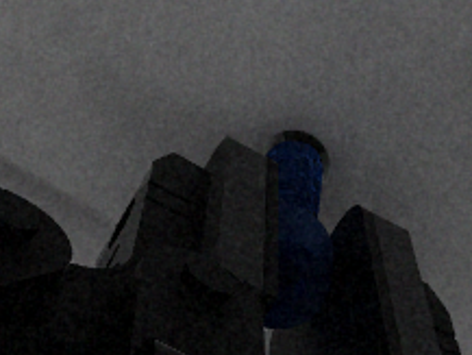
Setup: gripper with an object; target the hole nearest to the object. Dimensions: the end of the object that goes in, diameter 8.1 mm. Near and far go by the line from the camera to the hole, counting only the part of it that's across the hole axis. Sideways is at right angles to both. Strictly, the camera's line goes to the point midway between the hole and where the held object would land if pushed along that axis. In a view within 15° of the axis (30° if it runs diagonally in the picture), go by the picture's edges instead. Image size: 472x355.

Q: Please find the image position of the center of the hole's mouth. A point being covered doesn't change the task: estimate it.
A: (295, 162)
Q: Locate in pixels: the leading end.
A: (293, 167)
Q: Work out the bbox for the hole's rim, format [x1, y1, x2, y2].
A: [262, 131, 328, 193]
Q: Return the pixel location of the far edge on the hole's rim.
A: (283, 190)
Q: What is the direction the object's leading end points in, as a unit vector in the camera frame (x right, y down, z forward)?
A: [0.10, -0.46, 0.88]
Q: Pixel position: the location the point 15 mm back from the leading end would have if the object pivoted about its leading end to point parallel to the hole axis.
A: (273, 213)
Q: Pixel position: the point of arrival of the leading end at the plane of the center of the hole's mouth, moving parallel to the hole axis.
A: (295, 162)
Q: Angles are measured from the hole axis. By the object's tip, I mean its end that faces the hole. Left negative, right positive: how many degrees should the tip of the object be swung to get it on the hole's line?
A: 6.8°
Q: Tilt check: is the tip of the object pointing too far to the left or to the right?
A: left
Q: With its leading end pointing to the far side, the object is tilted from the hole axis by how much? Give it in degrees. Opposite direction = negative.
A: -3.9
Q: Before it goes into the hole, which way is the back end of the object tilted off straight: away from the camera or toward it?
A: The back end is tilted 3.9° away from the camera.
